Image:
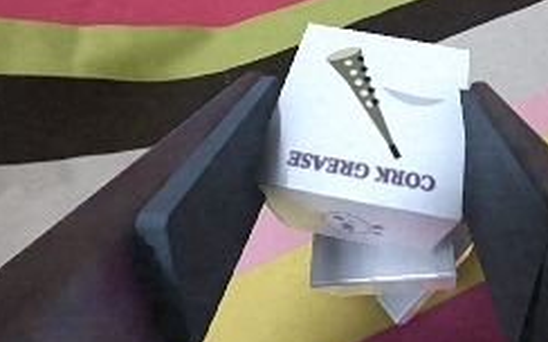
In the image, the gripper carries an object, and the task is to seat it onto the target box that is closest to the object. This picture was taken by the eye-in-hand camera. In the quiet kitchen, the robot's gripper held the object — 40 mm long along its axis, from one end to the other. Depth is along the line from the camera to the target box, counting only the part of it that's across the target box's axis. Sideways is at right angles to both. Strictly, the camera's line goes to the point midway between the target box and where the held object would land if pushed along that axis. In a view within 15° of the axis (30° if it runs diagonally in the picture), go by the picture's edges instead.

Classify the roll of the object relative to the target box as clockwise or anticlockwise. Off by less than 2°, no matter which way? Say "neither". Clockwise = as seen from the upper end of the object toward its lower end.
Clockwise

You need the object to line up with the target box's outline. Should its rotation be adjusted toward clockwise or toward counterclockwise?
It should be adjusted toward counterclockwise.

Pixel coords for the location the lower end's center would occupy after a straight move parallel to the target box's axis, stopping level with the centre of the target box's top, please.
(370, 177)

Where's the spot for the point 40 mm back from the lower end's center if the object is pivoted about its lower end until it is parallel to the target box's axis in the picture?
(336, 102)

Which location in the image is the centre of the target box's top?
(378, 197)

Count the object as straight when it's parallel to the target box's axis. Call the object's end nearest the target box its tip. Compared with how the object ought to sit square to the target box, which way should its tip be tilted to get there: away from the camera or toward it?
Toward it

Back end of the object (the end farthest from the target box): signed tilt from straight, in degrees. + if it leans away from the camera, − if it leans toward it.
-5.0°

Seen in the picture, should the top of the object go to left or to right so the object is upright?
left

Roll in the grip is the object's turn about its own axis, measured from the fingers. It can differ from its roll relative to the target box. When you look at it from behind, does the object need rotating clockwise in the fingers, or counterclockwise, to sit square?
counterclockwise

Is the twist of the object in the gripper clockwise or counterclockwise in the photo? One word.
clockwise

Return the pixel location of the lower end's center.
(368, 172)

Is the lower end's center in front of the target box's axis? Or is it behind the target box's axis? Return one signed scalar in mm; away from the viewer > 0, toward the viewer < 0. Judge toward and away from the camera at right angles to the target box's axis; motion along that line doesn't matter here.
6.7

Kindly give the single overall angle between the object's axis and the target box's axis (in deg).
11.1°
